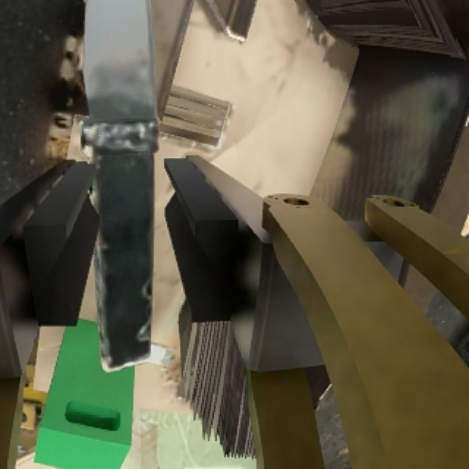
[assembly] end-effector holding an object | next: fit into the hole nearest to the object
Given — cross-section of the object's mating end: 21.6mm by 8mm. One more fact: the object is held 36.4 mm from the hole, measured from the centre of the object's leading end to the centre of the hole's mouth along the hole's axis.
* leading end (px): (126, 364)
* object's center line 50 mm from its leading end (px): (123, 263)
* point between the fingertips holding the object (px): (132, 189)
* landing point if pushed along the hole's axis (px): (107, 412)
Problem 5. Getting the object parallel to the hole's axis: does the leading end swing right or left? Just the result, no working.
left
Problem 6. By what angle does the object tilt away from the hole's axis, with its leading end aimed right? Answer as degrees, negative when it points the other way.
15
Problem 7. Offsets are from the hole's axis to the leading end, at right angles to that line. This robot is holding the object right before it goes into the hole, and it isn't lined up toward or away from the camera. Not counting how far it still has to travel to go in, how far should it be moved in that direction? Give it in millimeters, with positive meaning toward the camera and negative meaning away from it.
+4.9 mm
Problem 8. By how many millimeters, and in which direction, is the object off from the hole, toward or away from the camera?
4.9 mm away from the camera
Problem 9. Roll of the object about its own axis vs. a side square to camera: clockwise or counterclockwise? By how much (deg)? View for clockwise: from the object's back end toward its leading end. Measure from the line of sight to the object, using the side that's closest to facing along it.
counterclockwise, 18 degrees
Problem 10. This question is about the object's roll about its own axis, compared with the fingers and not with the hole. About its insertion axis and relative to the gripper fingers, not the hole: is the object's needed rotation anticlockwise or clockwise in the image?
clockwise
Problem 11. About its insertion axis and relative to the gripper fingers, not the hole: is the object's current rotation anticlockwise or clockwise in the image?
anticlockwise
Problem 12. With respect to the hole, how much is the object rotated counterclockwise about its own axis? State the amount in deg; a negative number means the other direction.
21
